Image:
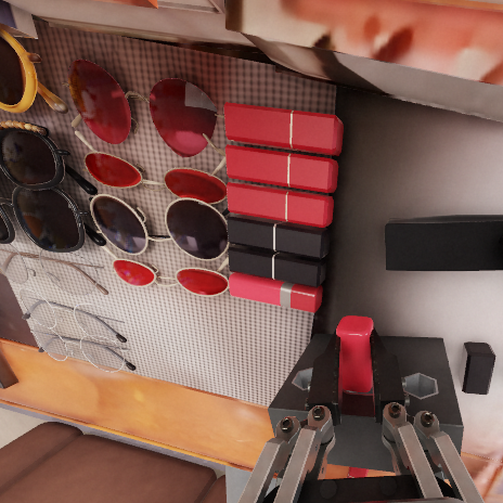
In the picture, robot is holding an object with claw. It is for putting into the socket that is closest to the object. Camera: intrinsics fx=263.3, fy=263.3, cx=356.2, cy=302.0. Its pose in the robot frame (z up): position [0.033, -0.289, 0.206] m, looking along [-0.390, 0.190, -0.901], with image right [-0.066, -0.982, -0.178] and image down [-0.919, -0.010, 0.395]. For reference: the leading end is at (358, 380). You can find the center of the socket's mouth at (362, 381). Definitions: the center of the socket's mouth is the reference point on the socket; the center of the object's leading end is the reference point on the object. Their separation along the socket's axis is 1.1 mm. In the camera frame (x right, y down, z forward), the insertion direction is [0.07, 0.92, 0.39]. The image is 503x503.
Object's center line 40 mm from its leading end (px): (355, 331)
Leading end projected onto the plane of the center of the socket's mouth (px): (358, 381)

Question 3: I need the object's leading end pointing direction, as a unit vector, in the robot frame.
[-1.00, 0.03, -0.07]

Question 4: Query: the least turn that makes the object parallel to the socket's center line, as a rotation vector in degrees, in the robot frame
[0, 4, 2]

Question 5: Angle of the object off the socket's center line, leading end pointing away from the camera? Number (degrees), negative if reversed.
4

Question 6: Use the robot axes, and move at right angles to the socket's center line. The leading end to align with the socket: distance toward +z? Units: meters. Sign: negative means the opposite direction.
-0.001

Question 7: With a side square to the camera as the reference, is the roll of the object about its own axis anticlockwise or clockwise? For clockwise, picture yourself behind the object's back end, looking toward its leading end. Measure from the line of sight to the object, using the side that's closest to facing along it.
Clockwise

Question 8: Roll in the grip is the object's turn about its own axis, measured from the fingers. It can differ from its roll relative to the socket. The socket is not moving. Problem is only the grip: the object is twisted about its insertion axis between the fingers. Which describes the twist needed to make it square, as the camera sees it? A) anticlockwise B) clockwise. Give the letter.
A

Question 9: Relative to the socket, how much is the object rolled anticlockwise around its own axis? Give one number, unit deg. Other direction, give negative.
-4

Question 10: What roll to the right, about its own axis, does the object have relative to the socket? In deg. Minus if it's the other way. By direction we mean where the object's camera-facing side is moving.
-4
